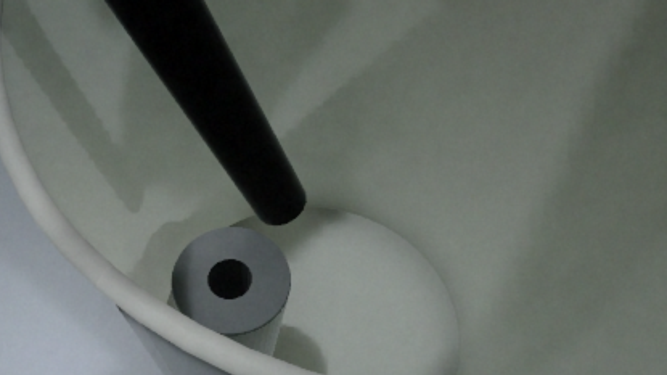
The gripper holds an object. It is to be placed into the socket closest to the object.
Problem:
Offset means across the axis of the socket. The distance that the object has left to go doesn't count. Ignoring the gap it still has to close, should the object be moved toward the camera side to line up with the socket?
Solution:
No

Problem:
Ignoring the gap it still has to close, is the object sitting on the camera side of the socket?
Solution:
Yes

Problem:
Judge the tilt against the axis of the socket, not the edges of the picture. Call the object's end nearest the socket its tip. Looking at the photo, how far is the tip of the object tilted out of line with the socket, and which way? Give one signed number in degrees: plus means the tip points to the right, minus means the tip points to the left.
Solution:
19°

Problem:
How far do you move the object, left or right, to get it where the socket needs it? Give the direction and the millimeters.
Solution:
4.8 mm left

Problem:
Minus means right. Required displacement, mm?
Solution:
4.8 mm
